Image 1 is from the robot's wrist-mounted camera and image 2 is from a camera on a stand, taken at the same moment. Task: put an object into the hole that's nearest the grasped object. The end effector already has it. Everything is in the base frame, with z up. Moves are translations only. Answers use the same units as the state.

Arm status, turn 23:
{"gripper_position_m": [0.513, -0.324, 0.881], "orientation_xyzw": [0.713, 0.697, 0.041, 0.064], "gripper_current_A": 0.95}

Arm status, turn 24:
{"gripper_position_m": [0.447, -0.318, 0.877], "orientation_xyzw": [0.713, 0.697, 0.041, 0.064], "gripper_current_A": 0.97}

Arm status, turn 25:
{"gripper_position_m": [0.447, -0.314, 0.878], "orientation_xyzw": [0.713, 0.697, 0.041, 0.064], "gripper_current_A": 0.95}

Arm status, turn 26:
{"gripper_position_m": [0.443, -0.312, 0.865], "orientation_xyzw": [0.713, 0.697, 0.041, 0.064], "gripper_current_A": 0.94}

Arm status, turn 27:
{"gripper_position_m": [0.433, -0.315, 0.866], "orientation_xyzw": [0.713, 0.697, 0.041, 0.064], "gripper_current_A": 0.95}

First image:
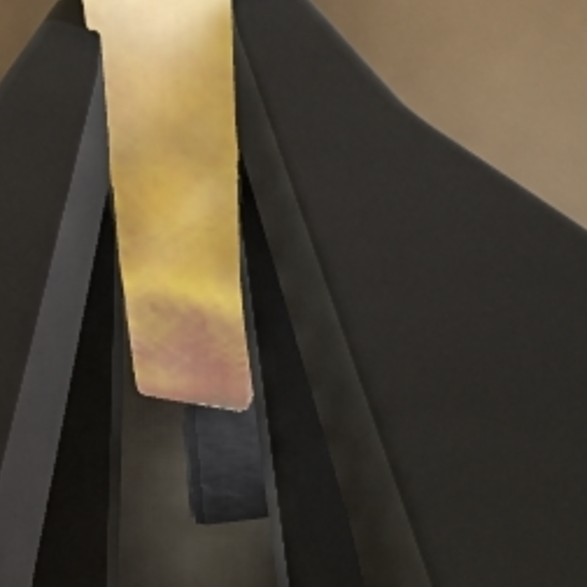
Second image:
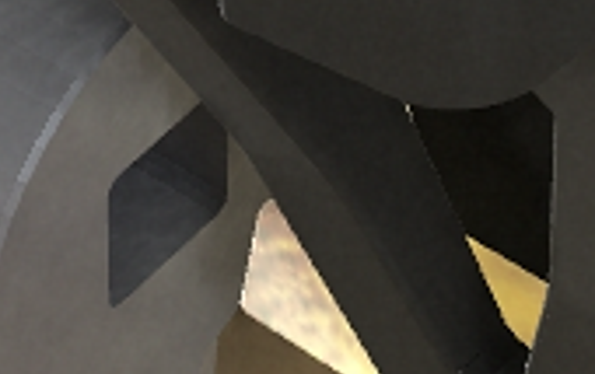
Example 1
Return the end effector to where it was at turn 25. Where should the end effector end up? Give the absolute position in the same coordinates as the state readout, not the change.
[0.447, -0.314, 0.878]
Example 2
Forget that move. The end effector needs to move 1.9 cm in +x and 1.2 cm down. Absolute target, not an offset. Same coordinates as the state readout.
[0.452, -0.315, 0.854]
